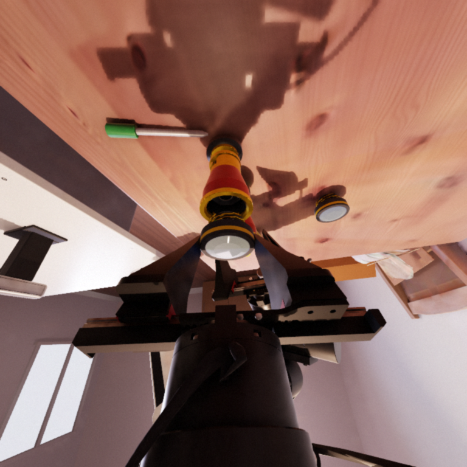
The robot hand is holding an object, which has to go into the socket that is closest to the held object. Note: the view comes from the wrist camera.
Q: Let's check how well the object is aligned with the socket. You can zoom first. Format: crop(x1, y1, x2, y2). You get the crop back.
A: crop(170, 180, 280, 290)
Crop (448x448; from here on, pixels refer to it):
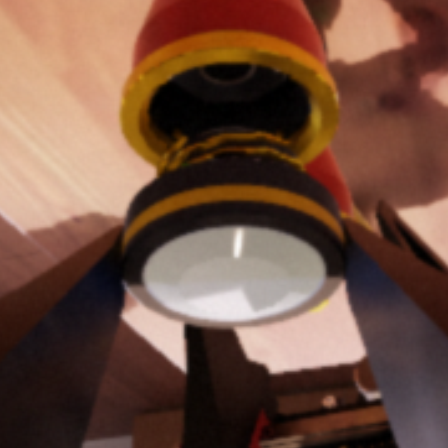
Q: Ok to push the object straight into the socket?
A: Not yet. Swing the object's tail end 4.9° further from the camera, pivoting on its leading end. Shift the object 11.5 mm nearer to the camera. Then guide it straight in.
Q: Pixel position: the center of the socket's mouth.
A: [230, 125]
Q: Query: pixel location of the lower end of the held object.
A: [231, 162]
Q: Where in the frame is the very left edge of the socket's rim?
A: [140, 127]
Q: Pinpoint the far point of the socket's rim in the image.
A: [232, 175]
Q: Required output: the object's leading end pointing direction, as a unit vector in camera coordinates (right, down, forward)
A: [-0.04, -0.81, 0.58]
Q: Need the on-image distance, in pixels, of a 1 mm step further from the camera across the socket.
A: 2.5
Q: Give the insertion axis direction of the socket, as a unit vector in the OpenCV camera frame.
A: [-0.04, -0.86, 0.51]
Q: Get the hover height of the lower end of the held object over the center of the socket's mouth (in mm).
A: 3.2
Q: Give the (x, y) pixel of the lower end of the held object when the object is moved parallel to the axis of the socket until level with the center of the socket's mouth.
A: [231, 152]
